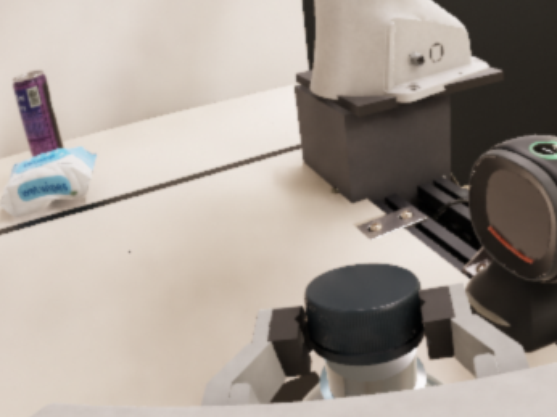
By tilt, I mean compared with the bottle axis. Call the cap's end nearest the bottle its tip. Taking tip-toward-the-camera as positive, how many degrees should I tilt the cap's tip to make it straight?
-14 degrees

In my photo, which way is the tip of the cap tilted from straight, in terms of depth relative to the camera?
Toward the camera

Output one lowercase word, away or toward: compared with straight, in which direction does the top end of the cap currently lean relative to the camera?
away
